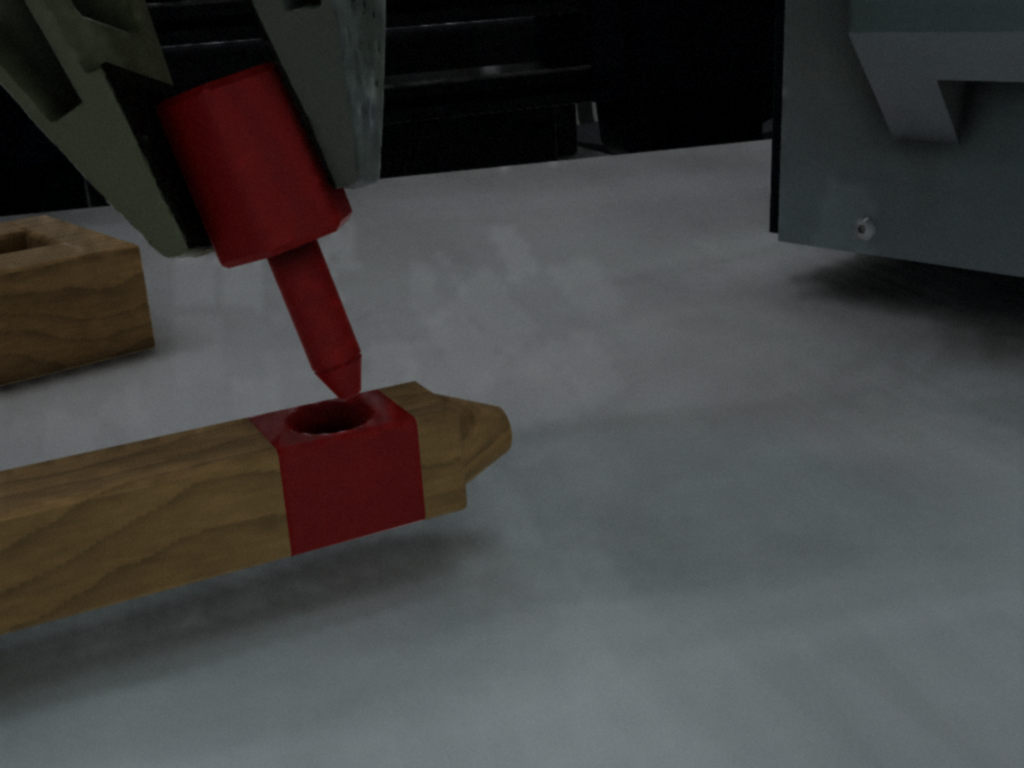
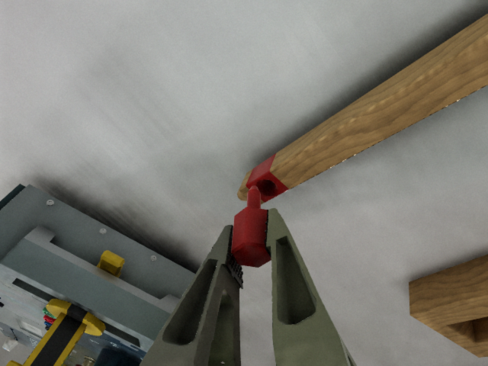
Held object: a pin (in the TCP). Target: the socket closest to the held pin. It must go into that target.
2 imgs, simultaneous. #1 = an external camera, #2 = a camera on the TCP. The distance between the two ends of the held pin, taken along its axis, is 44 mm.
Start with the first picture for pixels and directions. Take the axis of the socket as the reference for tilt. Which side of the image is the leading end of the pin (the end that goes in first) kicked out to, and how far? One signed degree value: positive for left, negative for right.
-15°
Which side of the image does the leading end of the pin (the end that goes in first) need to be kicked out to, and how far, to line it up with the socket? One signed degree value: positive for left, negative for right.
15°
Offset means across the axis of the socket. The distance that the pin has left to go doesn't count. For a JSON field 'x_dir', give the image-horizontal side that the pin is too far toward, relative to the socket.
right
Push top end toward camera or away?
toward
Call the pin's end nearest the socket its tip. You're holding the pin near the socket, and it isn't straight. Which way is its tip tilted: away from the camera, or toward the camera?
toward
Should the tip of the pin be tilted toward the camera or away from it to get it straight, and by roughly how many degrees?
Away from the camera, 6°
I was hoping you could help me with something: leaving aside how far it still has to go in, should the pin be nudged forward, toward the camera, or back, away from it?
back
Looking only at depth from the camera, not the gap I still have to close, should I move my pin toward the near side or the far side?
Toward the far side.
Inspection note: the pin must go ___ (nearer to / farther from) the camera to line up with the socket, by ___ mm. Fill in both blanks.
Farther from, 6.2 mm
